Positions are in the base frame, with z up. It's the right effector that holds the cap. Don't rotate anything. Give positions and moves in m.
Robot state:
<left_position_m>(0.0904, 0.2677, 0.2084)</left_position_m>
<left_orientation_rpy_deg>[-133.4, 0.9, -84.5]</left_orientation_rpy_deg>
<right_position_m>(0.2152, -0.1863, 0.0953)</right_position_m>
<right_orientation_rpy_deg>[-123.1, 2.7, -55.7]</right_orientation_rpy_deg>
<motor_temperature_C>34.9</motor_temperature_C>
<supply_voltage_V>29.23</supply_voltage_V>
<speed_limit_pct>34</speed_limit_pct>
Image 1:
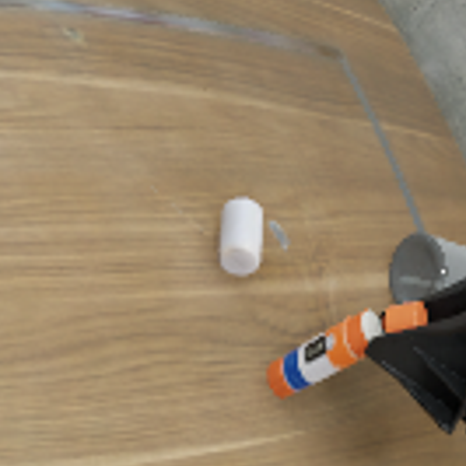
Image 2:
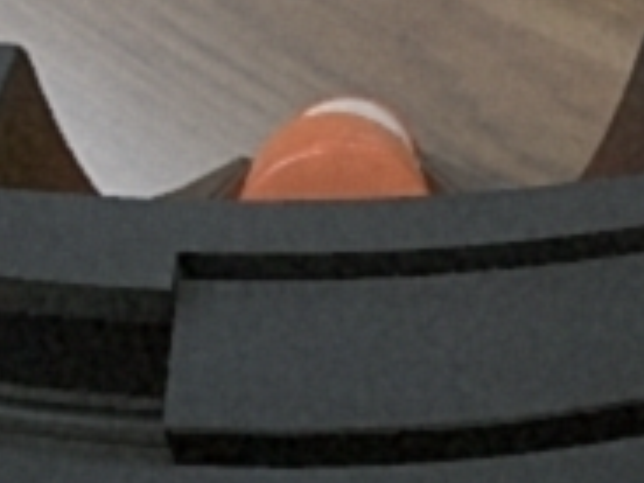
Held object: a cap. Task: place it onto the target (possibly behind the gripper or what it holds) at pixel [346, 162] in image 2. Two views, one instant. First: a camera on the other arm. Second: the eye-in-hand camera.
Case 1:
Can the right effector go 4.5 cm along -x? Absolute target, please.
(0.1702, -0.1863, 0.0953)
